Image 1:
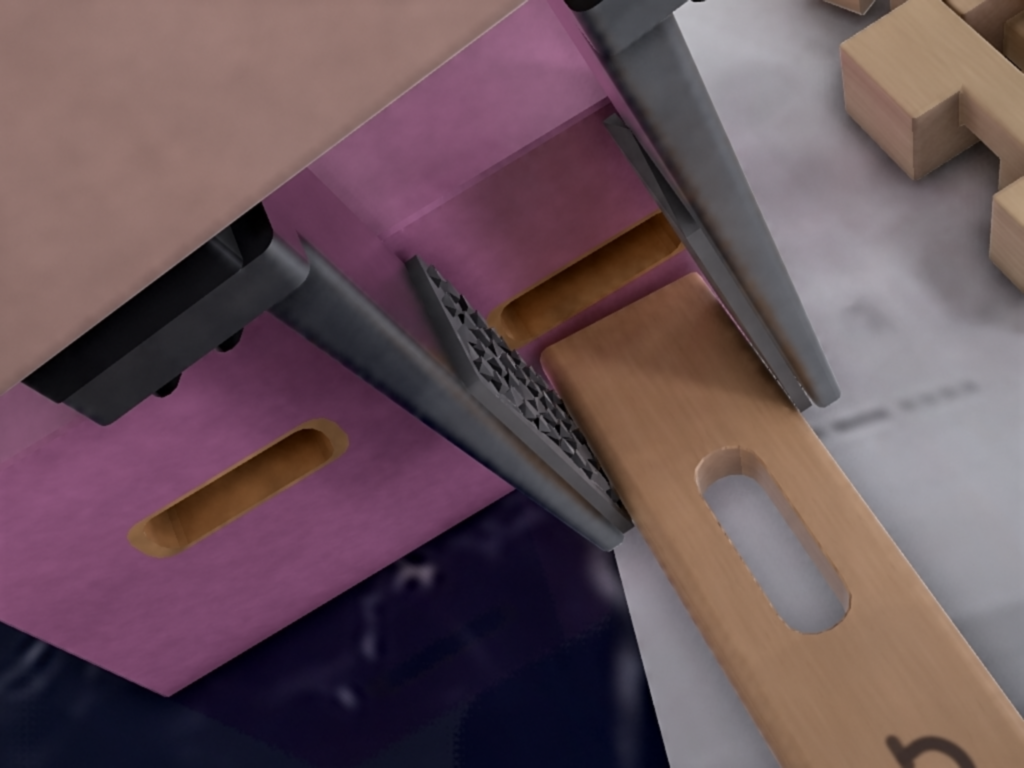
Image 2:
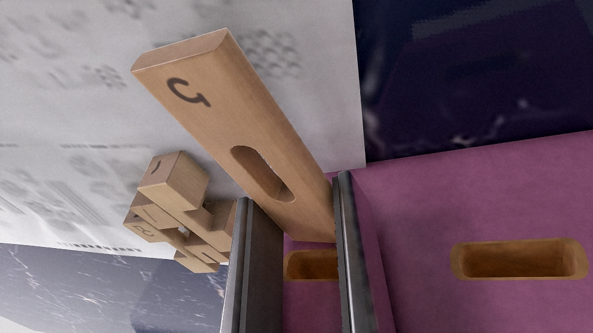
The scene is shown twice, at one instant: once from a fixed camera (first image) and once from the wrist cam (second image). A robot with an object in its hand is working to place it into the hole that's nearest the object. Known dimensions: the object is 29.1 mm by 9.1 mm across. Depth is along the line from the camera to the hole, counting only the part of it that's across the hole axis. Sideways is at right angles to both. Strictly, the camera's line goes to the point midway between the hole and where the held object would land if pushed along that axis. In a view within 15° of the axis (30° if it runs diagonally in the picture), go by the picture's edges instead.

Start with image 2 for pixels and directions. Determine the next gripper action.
Roll the object 6 degrees anticlockwise, as seen from its tail end. Shift the object 8.0 mm to the left and 9.9 mm nearer to the camera. Then slide it straight in.
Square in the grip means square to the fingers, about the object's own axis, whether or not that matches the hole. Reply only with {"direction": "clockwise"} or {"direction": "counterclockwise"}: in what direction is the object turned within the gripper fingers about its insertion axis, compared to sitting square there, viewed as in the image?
{"direction": "clockwise"}
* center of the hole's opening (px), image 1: [592, 277]
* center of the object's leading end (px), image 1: [622, 323]
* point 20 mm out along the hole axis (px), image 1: [656, 373]
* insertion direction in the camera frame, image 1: [-0.43, -0.74, 0.52]
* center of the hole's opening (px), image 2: [323, 264]
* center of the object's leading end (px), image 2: [323, 232]
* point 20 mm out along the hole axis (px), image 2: [301, 239]
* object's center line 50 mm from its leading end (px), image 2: [261, 155]
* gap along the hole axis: 2.1 mm
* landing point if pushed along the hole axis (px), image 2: [325, 234]
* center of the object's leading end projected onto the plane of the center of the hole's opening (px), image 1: [615, 314]
